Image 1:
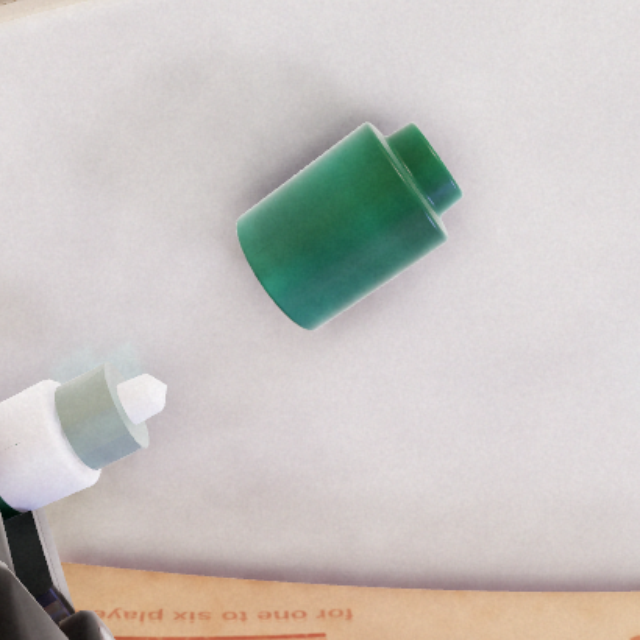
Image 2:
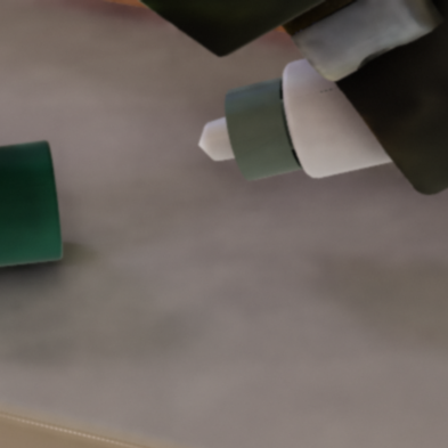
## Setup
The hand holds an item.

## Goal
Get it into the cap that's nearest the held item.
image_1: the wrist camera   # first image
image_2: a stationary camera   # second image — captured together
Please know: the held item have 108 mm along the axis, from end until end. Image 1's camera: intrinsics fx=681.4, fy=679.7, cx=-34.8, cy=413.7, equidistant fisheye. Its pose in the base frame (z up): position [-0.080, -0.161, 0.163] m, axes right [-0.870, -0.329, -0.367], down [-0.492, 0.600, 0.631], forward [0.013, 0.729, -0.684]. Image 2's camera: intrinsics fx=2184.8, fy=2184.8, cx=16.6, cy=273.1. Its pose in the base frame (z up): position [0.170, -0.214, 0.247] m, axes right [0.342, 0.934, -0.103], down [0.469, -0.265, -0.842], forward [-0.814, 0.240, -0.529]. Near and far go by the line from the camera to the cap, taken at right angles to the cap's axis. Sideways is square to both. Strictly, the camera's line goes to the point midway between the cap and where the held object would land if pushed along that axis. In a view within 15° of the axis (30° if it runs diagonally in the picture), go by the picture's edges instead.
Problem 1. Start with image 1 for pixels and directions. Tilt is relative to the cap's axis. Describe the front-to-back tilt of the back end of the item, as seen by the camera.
Leaning toward the camera
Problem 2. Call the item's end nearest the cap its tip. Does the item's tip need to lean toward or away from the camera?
It needs to lean toward the camera.
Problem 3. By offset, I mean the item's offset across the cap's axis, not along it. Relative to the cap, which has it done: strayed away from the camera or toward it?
toward
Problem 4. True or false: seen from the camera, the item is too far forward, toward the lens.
True
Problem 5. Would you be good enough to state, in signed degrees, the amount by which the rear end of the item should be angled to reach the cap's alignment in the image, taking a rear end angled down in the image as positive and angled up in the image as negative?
+7°
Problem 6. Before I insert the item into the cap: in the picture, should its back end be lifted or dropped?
Dropped
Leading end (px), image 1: (166, 385)
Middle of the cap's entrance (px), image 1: (277, 273)
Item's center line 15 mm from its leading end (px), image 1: (80, 426)
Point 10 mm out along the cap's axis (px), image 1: (223, 311)
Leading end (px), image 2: (198, 144)
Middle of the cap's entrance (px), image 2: (55, 199)
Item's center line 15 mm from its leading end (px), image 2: (292, 123)
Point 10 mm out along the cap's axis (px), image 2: (119, 191)
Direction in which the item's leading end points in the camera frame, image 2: [-0.92, 0.20, 0.34]
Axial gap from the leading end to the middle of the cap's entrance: 22.9 mm
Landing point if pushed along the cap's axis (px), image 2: (51, 162)
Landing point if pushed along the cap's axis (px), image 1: (289, 305)
